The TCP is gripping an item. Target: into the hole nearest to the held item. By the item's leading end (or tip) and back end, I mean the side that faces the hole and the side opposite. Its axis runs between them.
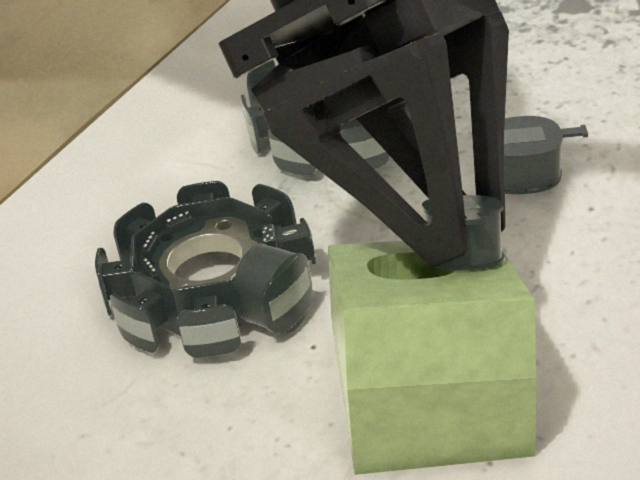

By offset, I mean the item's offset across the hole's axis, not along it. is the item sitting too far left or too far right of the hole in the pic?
too far right
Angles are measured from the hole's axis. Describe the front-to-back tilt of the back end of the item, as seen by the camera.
Leaning away from the camera
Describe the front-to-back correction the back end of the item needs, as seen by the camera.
Leaning toward the camera
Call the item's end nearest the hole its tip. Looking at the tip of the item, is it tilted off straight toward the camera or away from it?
Toward
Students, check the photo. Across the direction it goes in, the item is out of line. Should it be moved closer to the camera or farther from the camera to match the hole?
Closer
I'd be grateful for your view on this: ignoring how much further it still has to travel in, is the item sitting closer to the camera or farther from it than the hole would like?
farther
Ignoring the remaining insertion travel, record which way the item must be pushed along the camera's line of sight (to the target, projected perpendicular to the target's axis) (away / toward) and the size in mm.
Toward, 4.8 mm
